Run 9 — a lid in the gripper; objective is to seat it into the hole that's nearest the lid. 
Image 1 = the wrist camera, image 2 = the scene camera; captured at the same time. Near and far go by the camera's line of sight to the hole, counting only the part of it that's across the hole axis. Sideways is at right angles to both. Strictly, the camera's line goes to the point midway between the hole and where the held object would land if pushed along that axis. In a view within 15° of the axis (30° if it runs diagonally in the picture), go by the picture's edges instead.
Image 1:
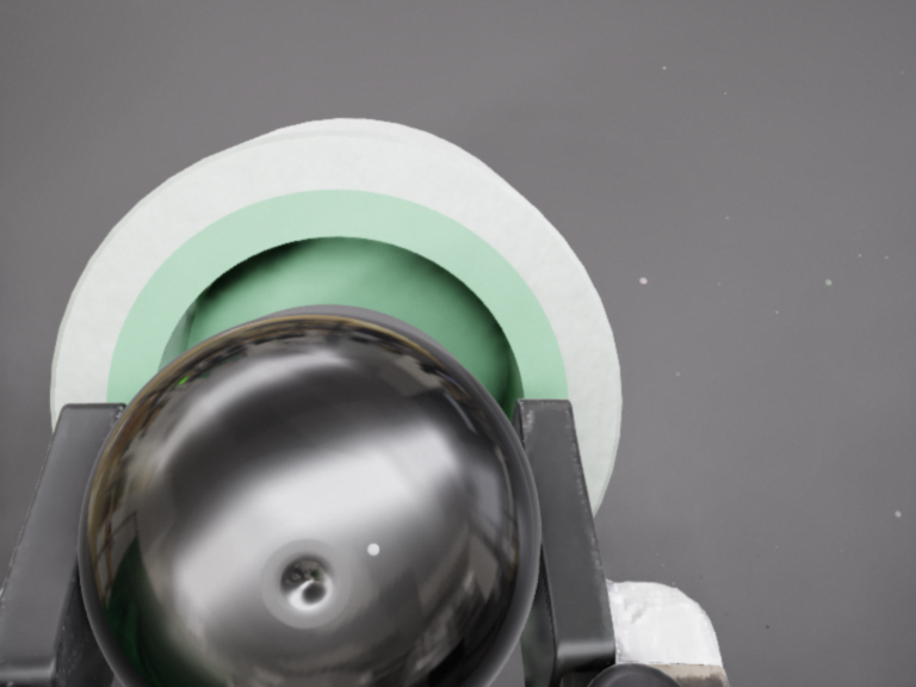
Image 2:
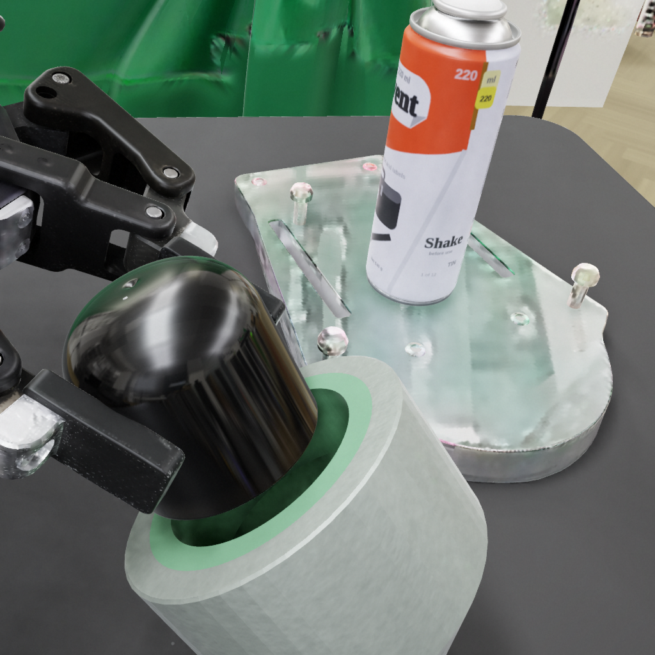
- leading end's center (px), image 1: (328, 481)
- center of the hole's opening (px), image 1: (341, 420)
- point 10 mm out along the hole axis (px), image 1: (337, 443)
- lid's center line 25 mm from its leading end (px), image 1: (320, 518)
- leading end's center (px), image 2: (228, 442)
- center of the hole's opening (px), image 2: (258, 459)
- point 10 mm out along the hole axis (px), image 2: (237, 433)
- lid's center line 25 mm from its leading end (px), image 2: (186, 373)
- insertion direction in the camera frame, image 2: [0.53, 0.77, 0.35]
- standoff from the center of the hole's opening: 6.5 mm
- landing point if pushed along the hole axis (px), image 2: (242, 459)
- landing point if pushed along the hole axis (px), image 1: (331, 465)
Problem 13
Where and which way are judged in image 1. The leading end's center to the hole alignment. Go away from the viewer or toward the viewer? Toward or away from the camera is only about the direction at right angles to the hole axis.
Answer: toward
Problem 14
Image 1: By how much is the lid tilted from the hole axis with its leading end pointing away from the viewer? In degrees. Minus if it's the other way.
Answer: 12
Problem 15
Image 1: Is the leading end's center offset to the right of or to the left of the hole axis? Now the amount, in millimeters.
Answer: left, 0.4 mm
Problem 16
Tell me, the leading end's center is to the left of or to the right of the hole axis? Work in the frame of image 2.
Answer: left
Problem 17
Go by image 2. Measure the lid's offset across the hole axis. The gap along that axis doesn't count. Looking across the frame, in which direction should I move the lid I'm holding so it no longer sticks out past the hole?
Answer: To the right.
